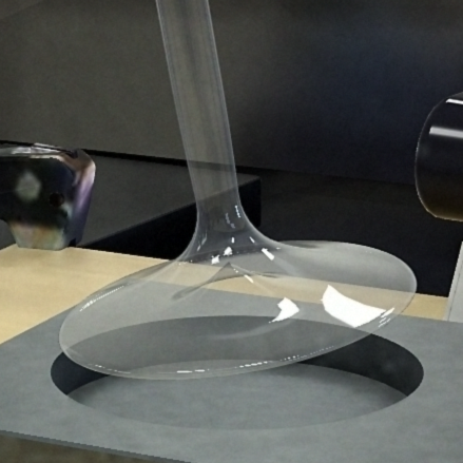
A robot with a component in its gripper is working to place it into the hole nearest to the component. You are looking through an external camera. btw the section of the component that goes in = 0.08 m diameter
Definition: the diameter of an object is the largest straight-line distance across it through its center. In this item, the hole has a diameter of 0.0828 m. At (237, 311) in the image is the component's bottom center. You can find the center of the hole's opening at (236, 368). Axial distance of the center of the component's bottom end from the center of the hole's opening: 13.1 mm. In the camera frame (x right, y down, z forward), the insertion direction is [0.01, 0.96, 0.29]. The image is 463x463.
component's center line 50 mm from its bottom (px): (199, 95)
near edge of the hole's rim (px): (236, 429)
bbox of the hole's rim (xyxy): [50, 315, 422, 429]
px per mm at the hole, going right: 4.5
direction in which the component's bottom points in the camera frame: [0.17, 0.93, 0.34]
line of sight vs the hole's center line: 72 degrees
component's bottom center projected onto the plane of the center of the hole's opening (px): (236, 368)
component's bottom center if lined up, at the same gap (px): (236, 312)
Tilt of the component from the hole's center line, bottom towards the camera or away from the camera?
away
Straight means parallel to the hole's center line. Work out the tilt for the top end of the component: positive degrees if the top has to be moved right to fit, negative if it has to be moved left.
+9°
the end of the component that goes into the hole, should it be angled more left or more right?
left
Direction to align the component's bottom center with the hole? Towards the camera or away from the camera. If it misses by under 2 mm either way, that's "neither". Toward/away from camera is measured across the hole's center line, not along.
neither
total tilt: 10 degrees
